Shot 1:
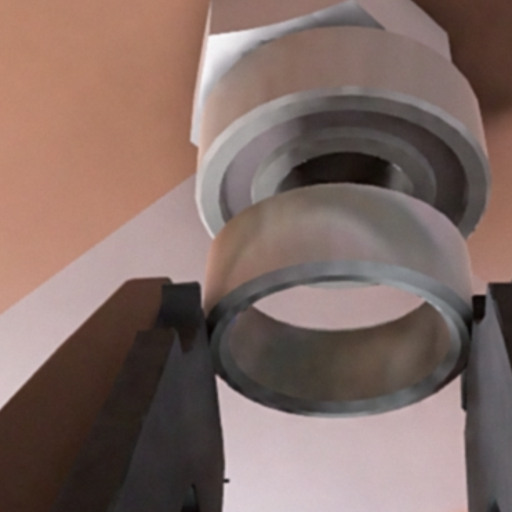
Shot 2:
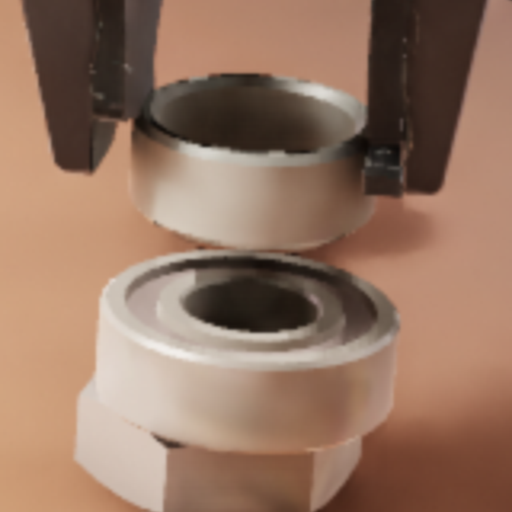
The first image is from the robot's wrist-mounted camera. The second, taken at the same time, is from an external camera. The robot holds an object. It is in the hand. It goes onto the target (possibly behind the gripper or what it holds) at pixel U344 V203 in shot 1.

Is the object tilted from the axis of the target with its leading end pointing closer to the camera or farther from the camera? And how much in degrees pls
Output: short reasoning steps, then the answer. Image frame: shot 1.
If it were straight, the object would be seen about 51° from end-on
It's seen about 52° from end-on
Its tail end leans 52 - 51 = 1° farther from the camera, so its leading end points closer to the camera
So: 1° closer
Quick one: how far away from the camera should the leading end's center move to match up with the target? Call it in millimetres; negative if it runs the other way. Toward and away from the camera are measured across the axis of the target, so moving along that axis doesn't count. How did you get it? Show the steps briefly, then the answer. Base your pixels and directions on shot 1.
Shot 1: leading end at [338, 265], target at [344, 203]
Shot 2: leading end at [251, 205], target at [250, 302]
Let g be the gap along the axis, d the offset away from shot 1's camera, and s the offset to the right in shot 1
s ≈ -0.5 mm
In shot 1 it looks 4.1 mm out along the axis: 0.74 g + 0.67 d = 4.1
In shot 2 it looks 6.9 mm out along the axis: 0.93 g - 0.38 d - 0.04 s = 6.9
Solving: g = 6.8 mm, d = -1.4 mm
So: 1.4
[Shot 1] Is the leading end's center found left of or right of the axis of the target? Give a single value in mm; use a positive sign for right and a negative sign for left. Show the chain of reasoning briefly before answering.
Leading end at [338, 265], target at [344, 203]
Gap along the axis ≈ 6.8 mm
Pushed straight on, it lands at [336, 190]
Its miss has a component of 6.9 px left
Scale that way ≈ 13.85 px/mm
Offset = 6.9 / 13.85 = 0.5 mm
So: -0.5
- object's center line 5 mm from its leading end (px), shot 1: [339, 327]
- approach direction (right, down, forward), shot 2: [-0.06, 0.92, 0.38]
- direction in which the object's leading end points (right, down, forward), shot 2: [-0.07, 0.91, 0.40]
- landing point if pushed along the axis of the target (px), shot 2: [246, 294]
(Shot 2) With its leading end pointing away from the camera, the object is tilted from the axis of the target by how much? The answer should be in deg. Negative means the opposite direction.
1
